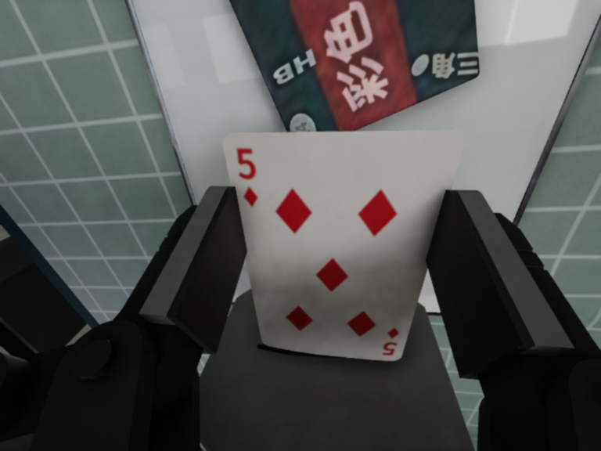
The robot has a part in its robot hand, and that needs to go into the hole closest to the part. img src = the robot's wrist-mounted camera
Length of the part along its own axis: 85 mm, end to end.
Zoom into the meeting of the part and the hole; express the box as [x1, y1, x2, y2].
[130, 101, 480, 451]
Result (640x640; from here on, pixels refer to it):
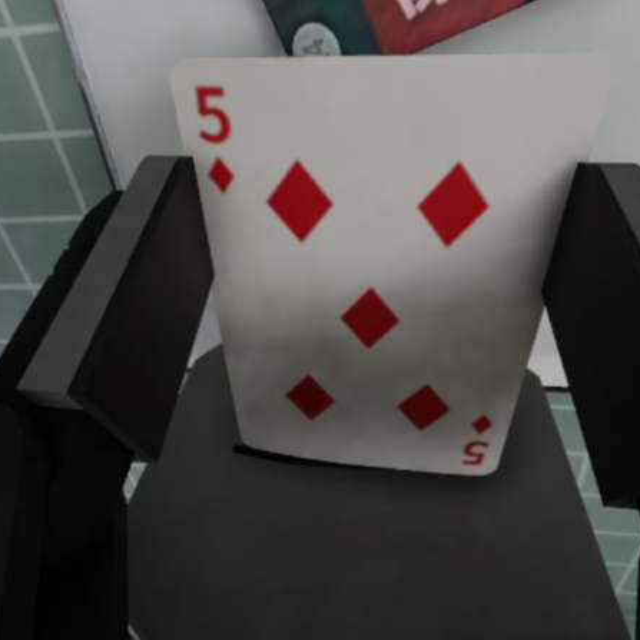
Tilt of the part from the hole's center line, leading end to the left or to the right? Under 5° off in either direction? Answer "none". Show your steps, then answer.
Leading end at (363, 462)
50 mm back along its center line: (371, 283)
If it were straight, that would be at (354, 283)
The difference has a component of 17.8 px to the right
At about 6.17 px/mm, that's 17.8 / 6.17 = 2.9 mm
Its rear end leans asin(2.9 / 50) = 3° that way, so its leading end points to the left
Answer: none
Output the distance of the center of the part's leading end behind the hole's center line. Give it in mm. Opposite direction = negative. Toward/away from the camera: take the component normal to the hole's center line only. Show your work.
Leading end at (363, 462), hole at (349, 460)
Gap along the axis ≈ 7.4 mm
Pushed straight in, it lands at (364, 481)
Its miss has a component of 21.7 px toward the viewer
Scale that way ≈ 4.19 px/mm
Offset = 21.7 / 4.19 = 5.2 mm
Answer: -5.2
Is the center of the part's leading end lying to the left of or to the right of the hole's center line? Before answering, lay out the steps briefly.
Leading end at (363, 462), hole at (349, 460)
Gap along the axis ≈ 7.4 mm
Pushed straight in, it lands at (364, 481)
Its miss has a component of 13.8 px to the right
Scale that way ≈ 4.29 px/mm
Offset = 13.8 / 4.29 = 3.2 mm
Answer: right
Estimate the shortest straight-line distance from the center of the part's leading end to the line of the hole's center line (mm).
6.1
